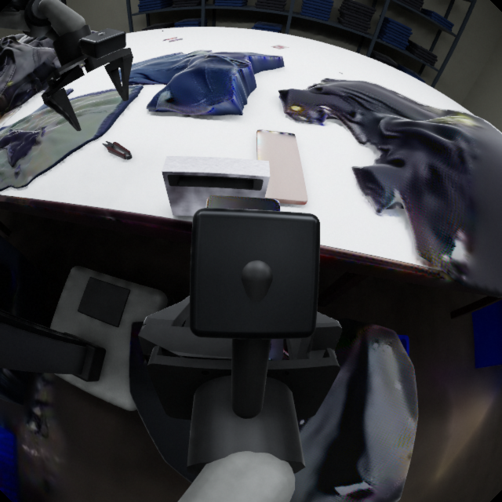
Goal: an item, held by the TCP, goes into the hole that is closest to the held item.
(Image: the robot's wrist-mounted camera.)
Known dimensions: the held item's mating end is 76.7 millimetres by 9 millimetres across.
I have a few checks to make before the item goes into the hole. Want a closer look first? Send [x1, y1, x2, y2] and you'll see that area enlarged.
[130, 30, 340, 240]
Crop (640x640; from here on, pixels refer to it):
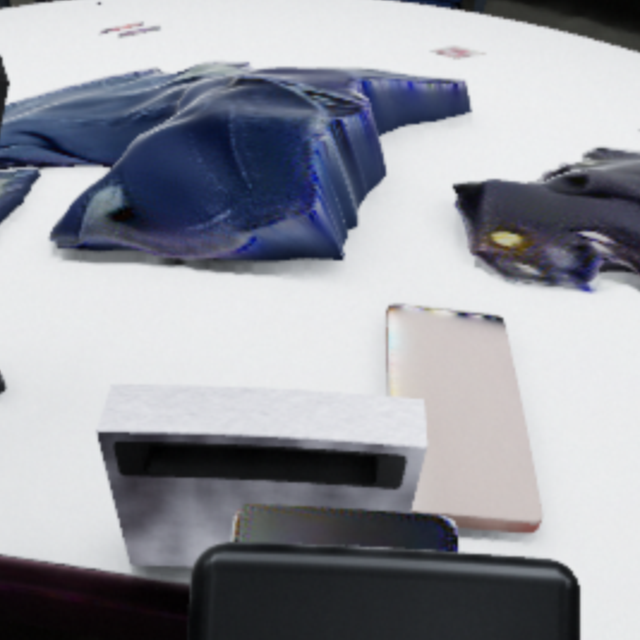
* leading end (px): x=346, y=513
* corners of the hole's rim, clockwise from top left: x=139, y=445, x=380, y=456, x=375, y=484, x=144, y=473
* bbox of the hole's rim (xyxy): [139, 445, 380, 484]
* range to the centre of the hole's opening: 25.5 cm
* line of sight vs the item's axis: 58°
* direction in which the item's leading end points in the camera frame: [0.02, -0.94, 0.34]
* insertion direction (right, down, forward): [0.00, -0.89, 0.45]
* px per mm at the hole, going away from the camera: 2.0
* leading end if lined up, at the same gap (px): x=255, y=490
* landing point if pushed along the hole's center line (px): x=347, y=486
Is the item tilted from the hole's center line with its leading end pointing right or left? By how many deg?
0°
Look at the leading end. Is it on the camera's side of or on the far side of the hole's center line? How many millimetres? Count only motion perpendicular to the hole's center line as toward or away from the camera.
far side, 9 mm
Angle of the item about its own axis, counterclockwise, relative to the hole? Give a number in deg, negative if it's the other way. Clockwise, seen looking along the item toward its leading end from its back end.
1
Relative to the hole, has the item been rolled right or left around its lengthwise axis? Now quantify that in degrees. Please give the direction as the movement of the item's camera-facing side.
left, 1°
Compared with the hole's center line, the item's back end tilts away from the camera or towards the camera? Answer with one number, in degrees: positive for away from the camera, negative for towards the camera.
7
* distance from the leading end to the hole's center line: 33 mm
